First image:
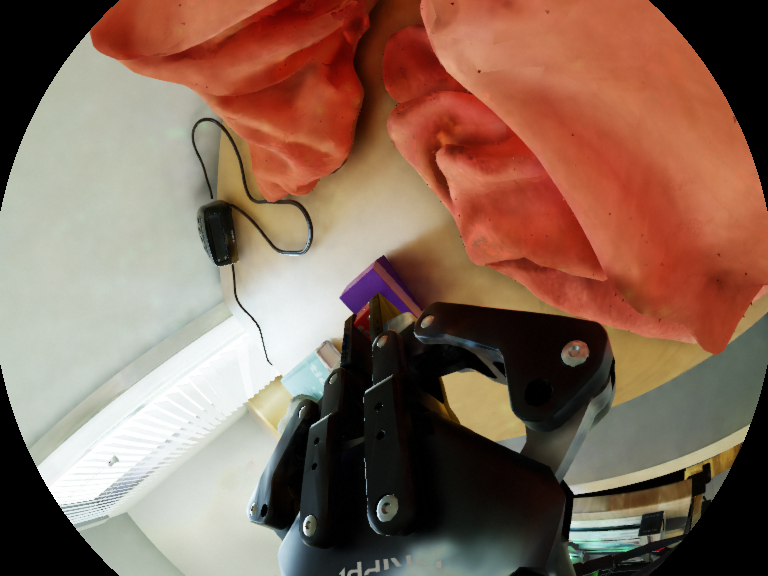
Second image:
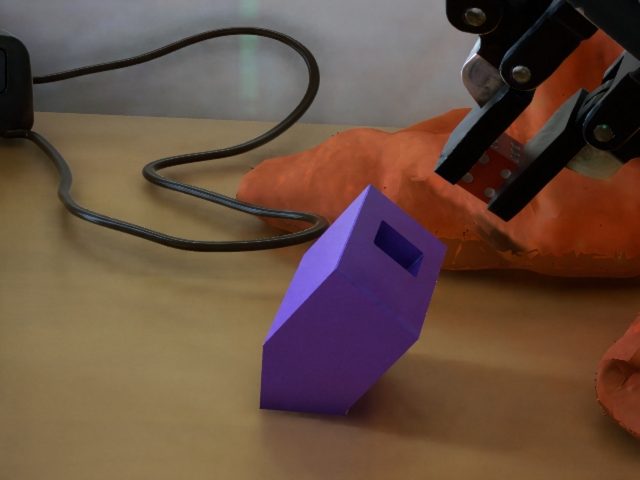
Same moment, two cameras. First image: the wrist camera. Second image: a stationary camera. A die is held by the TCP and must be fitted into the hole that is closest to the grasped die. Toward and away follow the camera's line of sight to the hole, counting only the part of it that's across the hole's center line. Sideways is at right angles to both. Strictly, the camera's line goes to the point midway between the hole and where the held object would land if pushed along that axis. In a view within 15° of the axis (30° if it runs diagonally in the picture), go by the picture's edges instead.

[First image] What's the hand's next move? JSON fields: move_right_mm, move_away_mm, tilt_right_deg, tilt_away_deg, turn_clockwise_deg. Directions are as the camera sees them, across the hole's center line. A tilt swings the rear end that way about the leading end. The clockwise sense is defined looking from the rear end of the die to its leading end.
{"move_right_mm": 2.1, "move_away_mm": 5.4, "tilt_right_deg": 1, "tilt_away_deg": -4, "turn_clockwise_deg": 7}
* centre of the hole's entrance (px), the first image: (379, 308)
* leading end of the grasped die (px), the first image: (374, 315)
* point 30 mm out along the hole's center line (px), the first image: (376, 327)
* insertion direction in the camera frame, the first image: [0.04, -0.26, 0.97]
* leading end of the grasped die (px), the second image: (472, 182)
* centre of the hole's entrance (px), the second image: (399, 248)
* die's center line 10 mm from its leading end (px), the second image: (494, 156)
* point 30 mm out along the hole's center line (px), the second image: (468, 176)
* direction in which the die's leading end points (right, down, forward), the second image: [-0.55, 0.68, 0.48]
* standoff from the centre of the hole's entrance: 27 mm
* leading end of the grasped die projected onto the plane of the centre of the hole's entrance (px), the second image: (409, 247)
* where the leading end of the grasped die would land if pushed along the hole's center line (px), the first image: (377, 299)
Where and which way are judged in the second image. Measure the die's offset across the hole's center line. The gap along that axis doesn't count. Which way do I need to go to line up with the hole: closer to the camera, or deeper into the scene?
Closer to the camera.
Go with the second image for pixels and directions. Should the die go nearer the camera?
Yes
